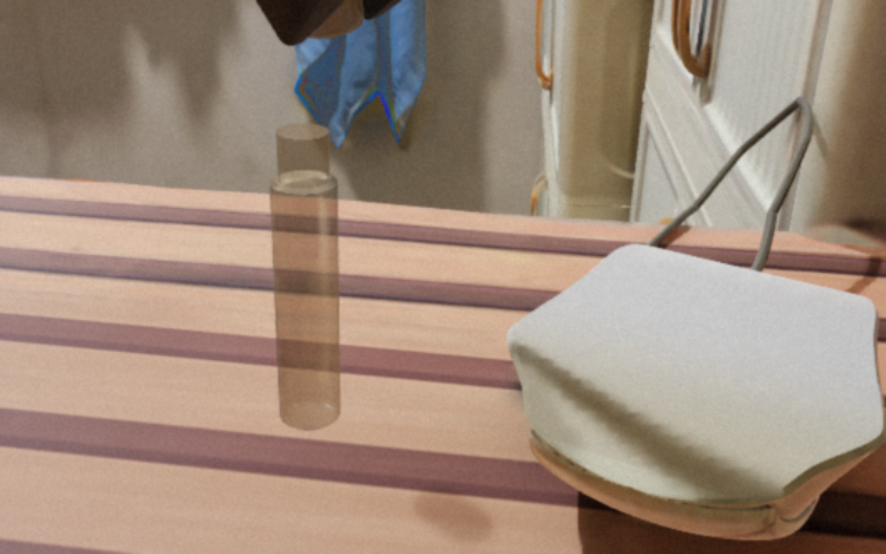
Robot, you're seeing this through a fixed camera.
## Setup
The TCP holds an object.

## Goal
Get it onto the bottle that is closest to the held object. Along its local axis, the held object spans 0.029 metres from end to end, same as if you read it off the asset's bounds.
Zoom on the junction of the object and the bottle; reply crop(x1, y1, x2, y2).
crop(150, 0, 440, 290)
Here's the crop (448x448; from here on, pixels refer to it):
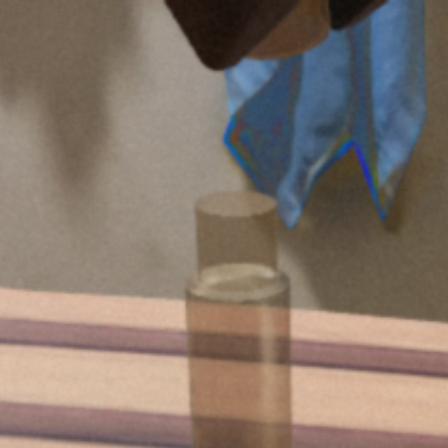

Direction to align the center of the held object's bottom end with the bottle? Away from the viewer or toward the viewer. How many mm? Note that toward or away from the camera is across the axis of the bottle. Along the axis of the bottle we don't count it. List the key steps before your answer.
Lower end at [271, 32], bottle at [235, 203]
Gap along the axis ≈ 23.6 mm
Pushed straight on, it lands at [275, 223]
Its miss has a component of 21.1 px toward the viewer
Scale that way ≈ 2.54 px/mm
Offset = 21.1 / 2.54 = 8.3 mm
Answer: 8.3 mm away

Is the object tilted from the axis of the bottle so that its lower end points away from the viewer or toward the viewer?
away

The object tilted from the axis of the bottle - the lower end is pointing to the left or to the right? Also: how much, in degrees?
6 degrees right

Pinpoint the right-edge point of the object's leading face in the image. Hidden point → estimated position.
[330, 27]

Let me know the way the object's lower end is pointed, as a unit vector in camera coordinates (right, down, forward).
[0.04, 0.76, 0.65]

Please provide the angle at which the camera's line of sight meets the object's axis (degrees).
65

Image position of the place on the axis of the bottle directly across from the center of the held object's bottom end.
[229, 17]
